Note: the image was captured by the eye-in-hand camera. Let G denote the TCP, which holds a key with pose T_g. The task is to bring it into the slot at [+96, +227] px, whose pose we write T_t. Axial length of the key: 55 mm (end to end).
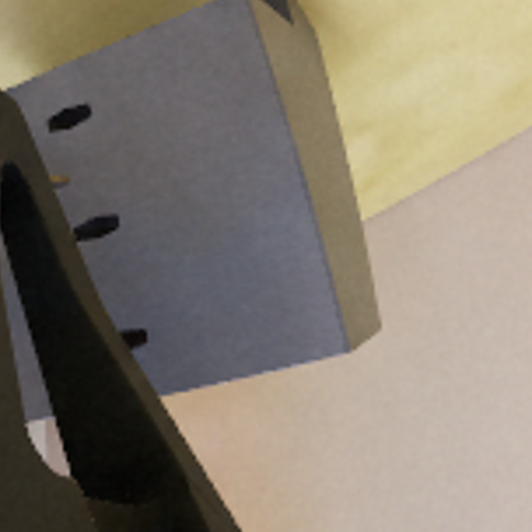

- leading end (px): (65, 182)
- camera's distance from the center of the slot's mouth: 16.7 cm
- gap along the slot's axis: 8 mm
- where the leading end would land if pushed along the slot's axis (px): (85, 184)
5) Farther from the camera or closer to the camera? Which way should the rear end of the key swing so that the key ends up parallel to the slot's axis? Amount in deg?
Hard to tell from this view: probably between 17° closer and 22° farther. I'd look again from closer, or from another side.
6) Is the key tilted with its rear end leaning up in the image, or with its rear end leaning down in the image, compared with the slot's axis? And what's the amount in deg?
Hard to tell from this view: probably between 15° up and 19° down. A closer look or another angle would help.
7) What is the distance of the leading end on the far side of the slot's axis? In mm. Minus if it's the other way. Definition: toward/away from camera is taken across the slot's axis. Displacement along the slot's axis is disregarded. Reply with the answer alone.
3
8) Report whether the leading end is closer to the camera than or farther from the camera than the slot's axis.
farther
